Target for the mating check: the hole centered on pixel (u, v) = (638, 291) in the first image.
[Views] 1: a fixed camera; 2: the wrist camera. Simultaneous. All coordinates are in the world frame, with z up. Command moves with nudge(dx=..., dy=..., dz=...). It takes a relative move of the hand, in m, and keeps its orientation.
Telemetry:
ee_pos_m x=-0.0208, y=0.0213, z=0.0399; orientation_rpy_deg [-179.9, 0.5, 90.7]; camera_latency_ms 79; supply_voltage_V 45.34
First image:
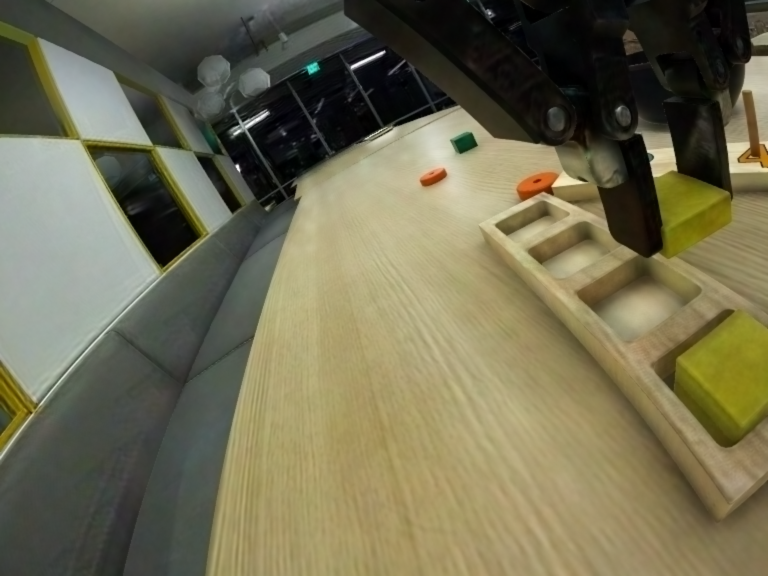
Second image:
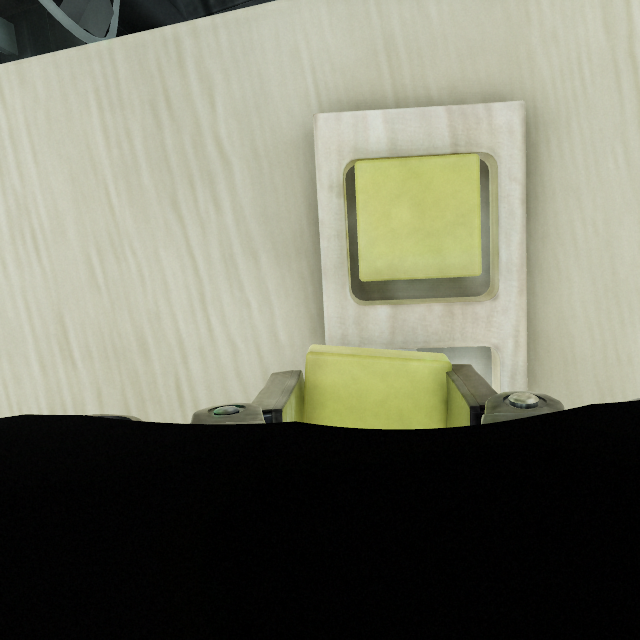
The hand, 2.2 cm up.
nudge(dx=0.0000, dy=0.0000, dz=0.0220)
